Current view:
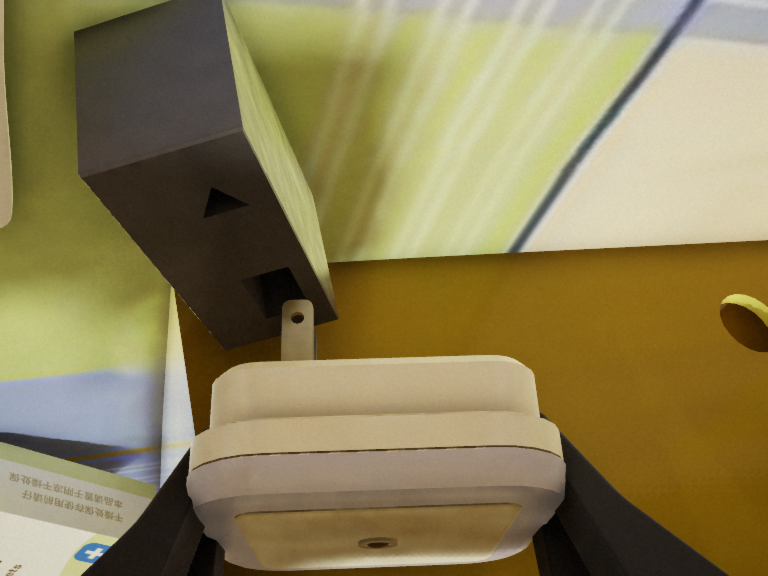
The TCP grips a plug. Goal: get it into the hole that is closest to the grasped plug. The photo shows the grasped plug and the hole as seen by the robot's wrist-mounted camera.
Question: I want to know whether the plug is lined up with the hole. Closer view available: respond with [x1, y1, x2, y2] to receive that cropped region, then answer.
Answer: [60, 186, 450, 576]
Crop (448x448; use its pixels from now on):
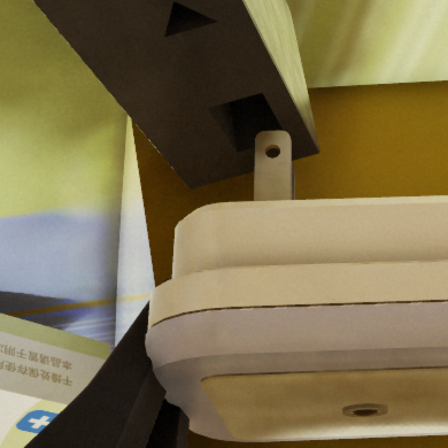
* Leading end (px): [275, 148]
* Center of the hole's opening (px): [249, 123]
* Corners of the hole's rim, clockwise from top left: [207, 108], [262, 92], [287, 138], [237, 152]
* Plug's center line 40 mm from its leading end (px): [273, 360]
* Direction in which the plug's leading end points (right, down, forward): [-0.04, -0.88, 0.48]
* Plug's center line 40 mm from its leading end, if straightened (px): [313, 353]
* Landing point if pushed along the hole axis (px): [272, 129]
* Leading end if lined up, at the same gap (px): [252, 143]
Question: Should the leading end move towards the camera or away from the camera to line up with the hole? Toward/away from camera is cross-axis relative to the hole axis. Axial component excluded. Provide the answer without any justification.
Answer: Towards
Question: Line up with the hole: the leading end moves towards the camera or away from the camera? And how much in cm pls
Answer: Towards, 0.3 cm
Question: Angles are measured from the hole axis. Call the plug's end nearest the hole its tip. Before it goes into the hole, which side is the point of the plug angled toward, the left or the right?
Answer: It's angled toward the right.
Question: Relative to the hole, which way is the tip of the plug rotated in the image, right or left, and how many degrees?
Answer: Right, 10 degrees
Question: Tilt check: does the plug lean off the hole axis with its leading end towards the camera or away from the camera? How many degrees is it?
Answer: Towards, 2°
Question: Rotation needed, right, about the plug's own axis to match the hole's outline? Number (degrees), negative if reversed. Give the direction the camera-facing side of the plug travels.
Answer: -11
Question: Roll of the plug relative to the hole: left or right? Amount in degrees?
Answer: Right, 11°
